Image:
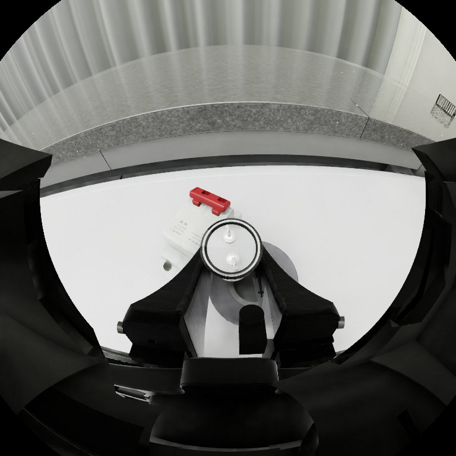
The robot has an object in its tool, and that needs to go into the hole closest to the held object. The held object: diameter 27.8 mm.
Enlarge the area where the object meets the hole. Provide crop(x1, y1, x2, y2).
crop(130, 160, 290, 320)
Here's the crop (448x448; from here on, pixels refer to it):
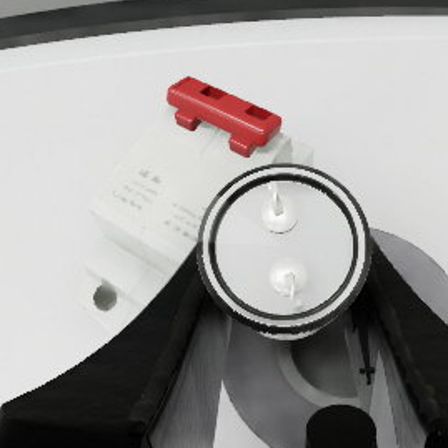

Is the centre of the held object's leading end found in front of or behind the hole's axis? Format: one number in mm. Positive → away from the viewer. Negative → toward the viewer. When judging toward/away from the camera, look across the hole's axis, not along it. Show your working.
Leading end at [286, 281], hole at [347, 340]
Gap along the axis ≈ 18.7 mm
Pushed straight in, it lands at [287, 304]
Its miss has a component of 28.0 px away from the viewer
Scale that way ≈ 3.62 px/mm
Offset = 28.0 / 3.62 = 7.7 mm
Answer: 7.7

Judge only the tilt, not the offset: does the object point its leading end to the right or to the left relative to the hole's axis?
Left

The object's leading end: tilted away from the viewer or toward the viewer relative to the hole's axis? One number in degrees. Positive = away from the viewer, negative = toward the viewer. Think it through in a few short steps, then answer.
Leading end at [286, 281]
30 mm back along its center line: [285, 259]
If it were straight, that would be at [283, 225]
The difference has a component of 31.9 px toward the viewer
At about 5.0 px/mm, that's 31.9 / 5.0 = 6.4 mm
Its back end leans asin(6.4 / 30) = 12° that way, so its leading end points away from the viewer
Answer: 12
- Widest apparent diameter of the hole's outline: 116 px
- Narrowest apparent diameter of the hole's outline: 111 px
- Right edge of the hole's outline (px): [405, 347]
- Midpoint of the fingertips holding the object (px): [286, 270]
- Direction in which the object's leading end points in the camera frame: [0.03, 0.29, 0.96]
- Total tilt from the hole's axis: 13 deg
